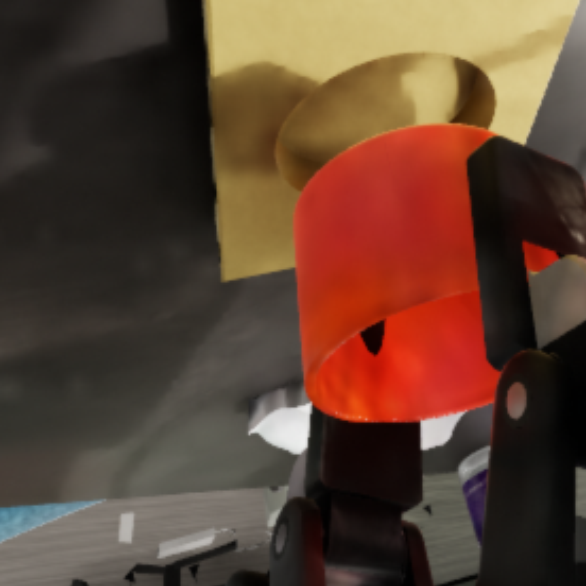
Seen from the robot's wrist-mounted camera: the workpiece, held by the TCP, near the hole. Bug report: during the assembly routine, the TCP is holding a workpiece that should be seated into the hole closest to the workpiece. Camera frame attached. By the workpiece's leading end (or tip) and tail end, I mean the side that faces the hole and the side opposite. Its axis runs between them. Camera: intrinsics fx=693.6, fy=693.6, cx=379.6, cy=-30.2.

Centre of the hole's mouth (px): (389, 133)
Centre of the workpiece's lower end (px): (411, 193)
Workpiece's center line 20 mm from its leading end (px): (434, 284)
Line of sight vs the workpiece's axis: 58.1 degrees
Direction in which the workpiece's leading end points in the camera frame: [-0.19, -0.62, 0.76]
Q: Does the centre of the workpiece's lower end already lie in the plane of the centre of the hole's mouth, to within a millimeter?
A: No
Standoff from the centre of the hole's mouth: 16.2 mm
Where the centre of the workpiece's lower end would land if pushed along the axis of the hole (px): (390, 133)
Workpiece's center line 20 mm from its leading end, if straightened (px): (442, 283)
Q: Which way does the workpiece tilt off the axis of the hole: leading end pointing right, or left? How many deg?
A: 4.2 degrees right
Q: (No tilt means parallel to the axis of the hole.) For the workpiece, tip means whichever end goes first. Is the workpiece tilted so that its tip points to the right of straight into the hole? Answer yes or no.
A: yes
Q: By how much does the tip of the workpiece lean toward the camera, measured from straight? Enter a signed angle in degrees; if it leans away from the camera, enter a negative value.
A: -1.9°
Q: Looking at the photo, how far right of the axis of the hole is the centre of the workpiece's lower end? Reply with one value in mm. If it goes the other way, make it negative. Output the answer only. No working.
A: 0.3
